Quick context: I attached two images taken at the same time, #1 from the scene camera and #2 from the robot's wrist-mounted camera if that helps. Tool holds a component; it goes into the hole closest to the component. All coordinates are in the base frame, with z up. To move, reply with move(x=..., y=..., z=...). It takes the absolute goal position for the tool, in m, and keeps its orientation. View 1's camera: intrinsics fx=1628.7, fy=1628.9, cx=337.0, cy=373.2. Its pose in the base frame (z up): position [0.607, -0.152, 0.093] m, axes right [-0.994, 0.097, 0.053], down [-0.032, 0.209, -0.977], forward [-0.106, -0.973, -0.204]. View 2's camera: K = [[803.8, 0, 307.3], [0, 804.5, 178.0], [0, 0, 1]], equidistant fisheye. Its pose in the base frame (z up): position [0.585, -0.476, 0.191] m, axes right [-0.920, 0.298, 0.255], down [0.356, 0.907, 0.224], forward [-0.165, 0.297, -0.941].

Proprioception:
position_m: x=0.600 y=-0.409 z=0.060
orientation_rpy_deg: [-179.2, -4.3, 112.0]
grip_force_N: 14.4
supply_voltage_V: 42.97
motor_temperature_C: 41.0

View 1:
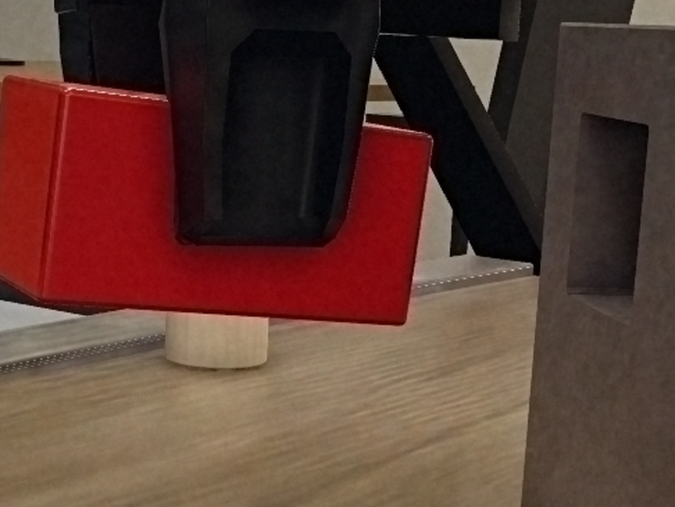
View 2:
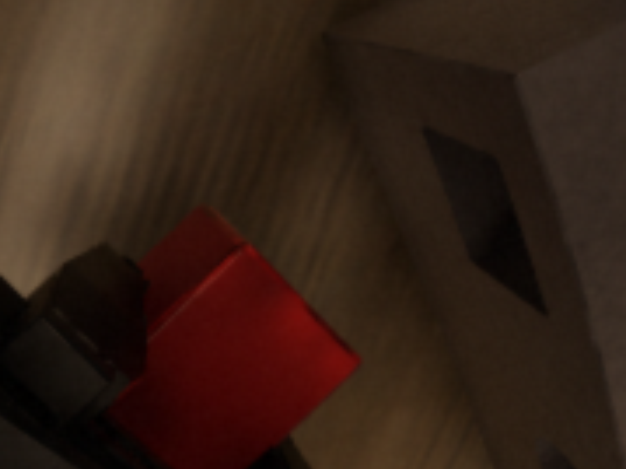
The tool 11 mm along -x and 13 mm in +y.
move(x=0.589, y=-0.396, z=0.060)
